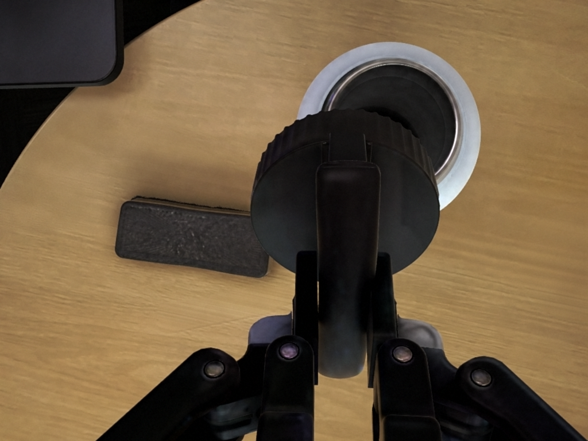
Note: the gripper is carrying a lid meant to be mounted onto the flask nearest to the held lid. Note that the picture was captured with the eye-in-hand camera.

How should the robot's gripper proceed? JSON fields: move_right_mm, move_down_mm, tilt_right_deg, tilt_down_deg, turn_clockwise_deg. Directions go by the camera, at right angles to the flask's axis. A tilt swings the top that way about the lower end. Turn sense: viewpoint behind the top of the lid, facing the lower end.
{"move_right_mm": 20.5, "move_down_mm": -25.6, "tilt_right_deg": 0, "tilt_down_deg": -37, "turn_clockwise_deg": 0}
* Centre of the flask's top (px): (392, 126)
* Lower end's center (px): (343, 185)
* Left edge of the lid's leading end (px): (256, 186)
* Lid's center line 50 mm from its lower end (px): (343, 279)
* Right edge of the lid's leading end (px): (434, 185)
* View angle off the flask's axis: 8°
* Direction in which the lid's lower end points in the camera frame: [0.07, -0.64, 0.76]
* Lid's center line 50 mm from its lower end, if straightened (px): (343, 184)
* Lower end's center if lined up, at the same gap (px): (398, 118)
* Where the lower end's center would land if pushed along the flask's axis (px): (344, 186)
